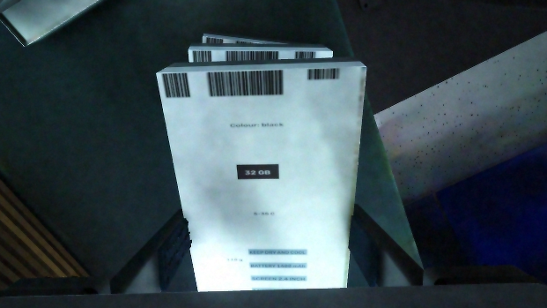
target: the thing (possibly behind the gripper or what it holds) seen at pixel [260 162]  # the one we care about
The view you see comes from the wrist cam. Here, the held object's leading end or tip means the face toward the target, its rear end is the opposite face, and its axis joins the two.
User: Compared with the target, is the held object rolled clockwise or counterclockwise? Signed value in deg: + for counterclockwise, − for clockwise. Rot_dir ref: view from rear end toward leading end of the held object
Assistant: 4
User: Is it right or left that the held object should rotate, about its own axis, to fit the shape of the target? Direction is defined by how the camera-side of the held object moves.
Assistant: right
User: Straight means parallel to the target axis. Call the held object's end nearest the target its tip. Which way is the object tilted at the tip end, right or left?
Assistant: Right
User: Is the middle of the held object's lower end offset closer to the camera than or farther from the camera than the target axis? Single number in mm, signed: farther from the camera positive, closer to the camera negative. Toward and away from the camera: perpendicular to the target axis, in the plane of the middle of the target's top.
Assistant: -3.4
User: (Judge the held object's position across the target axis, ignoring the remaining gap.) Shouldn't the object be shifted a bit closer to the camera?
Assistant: No
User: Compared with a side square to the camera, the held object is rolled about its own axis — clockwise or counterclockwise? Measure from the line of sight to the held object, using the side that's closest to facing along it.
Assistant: counterclockwise
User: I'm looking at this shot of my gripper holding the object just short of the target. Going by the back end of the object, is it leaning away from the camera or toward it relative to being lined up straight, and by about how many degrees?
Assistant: Toward the camera, 5°
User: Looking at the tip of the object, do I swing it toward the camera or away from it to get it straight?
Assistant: Toward
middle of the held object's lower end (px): [269, 195]
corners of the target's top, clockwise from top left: [187, 49], [333, 50], [310, 239], [204, 246]
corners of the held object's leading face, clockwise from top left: [173, 62], [355, 56], [338, 289], [211, 288]
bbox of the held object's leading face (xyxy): [173, 56, 355, 289]
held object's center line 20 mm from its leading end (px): [267, 215]
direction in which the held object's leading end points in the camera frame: [0.05, -0.44, 0.90]
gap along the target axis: 45.7 mm
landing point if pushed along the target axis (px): [260, 157]
